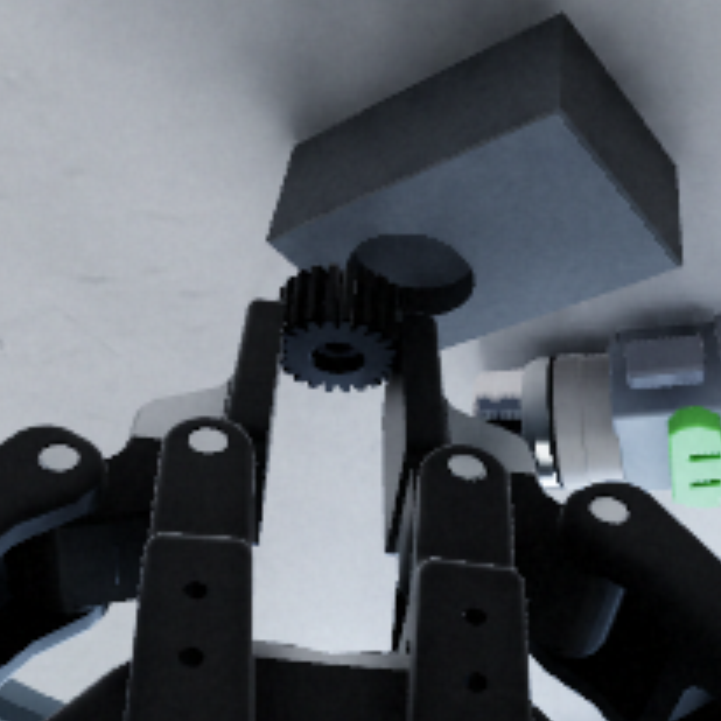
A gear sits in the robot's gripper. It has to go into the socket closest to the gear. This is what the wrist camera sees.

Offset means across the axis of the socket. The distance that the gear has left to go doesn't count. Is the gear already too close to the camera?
Yes
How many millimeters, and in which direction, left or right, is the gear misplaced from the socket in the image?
10.9 mm, left
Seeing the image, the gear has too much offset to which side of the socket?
The left
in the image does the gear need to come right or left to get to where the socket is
right
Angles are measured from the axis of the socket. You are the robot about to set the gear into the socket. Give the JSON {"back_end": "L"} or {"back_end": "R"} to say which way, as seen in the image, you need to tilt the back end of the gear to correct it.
{"back_end": "L"}
